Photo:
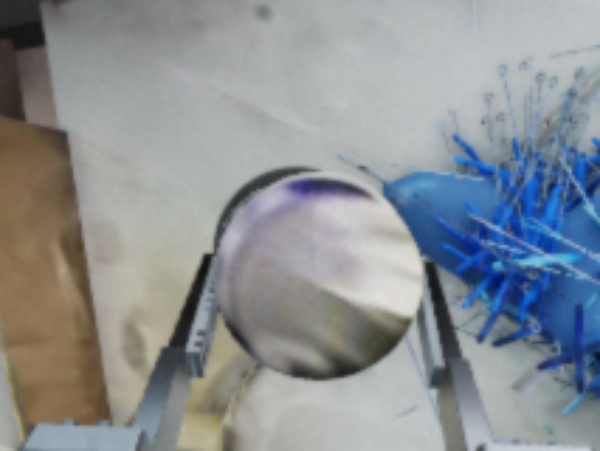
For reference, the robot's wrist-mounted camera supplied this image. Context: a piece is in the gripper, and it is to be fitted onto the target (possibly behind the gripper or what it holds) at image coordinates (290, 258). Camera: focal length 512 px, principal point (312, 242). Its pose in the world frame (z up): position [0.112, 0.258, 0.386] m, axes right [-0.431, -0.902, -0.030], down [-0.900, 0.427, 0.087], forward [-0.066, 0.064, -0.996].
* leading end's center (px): (319, 264)
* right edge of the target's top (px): (369, 259)
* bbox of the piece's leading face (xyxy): [228, 171, 412, 349]
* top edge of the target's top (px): (290, 180)
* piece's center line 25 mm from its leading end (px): (316, 284)
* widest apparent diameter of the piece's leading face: 184 px
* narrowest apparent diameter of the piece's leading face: 177 px
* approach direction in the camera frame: [0.03, -0.09, 1.00]
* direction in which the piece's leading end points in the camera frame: [0.05, -0.22, 0.97]
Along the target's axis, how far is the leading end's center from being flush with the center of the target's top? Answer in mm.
Can't tell exactly when looking along the axis: about 0 to 8 mm. A side view would settle it.
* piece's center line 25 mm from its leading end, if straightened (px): (318, 273)
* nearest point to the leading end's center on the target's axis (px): (289, 260)
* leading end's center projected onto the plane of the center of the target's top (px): (319, 262)
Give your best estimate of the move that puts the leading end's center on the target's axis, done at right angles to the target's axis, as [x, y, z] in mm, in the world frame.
[5.9, 9.4, 0.0]
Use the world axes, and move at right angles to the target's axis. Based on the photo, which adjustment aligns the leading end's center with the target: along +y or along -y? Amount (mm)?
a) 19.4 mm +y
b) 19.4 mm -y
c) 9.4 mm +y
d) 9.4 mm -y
c
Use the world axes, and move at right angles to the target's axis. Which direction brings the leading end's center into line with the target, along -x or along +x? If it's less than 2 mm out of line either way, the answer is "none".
+x
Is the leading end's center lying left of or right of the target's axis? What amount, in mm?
right, 11.0 mm
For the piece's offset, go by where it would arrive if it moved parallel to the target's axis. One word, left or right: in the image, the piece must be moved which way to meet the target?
left
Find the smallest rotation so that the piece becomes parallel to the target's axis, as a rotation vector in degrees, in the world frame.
[4, 7, 0]
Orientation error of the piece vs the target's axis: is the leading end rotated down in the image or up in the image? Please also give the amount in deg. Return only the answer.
up, 8 degrees
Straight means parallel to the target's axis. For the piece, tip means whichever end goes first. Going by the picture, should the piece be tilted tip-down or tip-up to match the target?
tip-down
